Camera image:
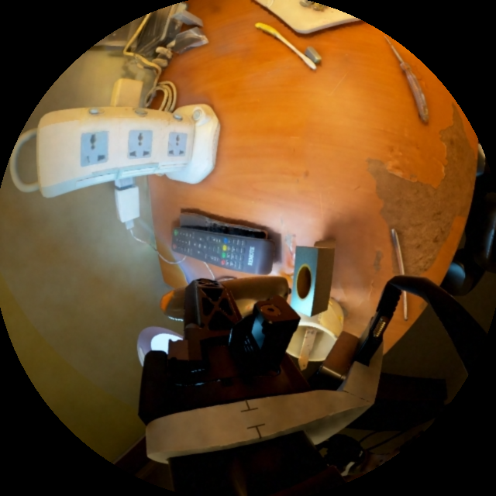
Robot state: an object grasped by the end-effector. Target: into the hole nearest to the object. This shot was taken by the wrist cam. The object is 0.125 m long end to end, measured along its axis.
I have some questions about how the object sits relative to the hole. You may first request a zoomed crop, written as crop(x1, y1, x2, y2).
crop(110, 190, 340, 420)
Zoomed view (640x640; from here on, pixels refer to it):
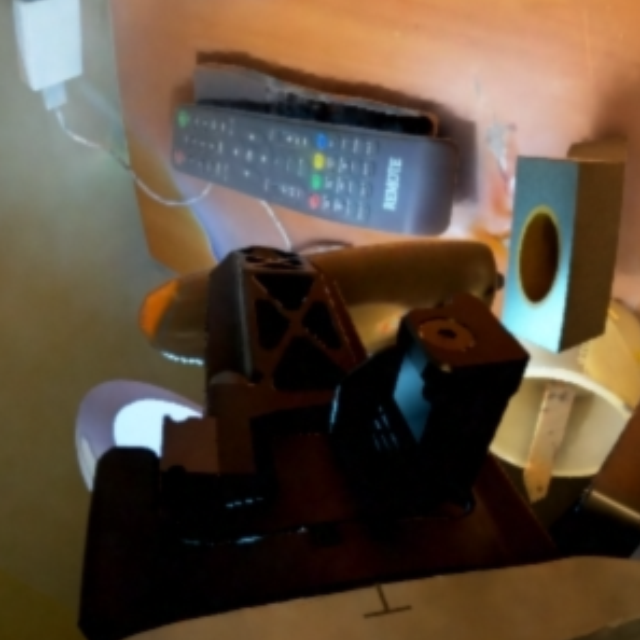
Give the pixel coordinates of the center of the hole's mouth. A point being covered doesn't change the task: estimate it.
[538, 258]
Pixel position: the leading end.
[499, 280]
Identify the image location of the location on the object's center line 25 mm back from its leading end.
[447, 289]
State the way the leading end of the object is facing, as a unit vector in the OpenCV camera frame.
[0.86, 0.02, 0.51]
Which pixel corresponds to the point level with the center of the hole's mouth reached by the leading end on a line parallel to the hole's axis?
[541, 272]
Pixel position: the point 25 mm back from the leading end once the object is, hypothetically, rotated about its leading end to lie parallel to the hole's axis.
[447, 290]
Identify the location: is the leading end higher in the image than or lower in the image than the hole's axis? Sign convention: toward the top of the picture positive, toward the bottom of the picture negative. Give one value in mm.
-5.7
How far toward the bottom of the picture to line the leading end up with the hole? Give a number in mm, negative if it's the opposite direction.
-5.7
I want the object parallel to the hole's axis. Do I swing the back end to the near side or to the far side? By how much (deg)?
0 deg
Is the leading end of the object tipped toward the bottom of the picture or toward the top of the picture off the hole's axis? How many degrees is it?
0 deg
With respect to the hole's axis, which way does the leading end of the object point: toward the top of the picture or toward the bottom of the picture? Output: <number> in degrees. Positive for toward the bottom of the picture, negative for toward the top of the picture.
0
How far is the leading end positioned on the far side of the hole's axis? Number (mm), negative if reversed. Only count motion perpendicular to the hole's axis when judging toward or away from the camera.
-0.6
